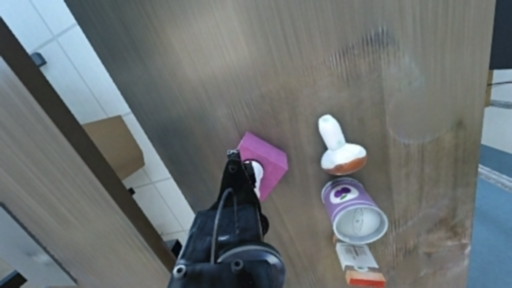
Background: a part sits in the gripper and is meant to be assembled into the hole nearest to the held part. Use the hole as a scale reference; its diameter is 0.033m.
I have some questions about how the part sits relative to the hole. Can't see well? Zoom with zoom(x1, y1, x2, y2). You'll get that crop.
zoom(180, 120, 280, 220)
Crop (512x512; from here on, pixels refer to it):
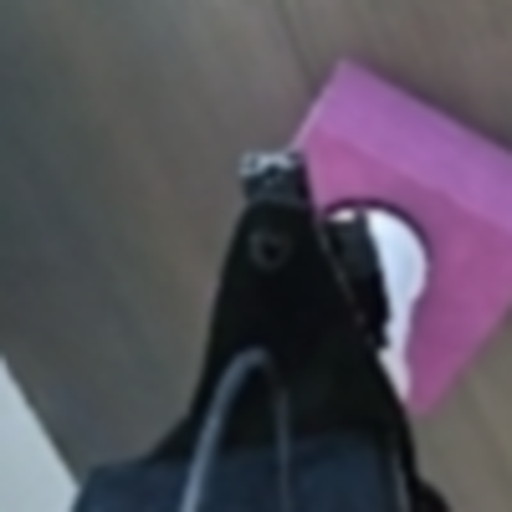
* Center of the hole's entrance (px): (364, 256)
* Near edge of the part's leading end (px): (380, 210)
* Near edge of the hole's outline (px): (378, 200)
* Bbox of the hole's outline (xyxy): [299, 197, 430, 312]
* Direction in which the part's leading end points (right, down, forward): [0.11, -0.32, 0.94]
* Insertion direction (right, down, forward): [0.11, -0.38, 0.92]
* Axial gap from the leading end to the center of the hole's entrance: 3 mm
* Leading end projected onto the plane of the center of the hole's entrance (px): (367, 257)
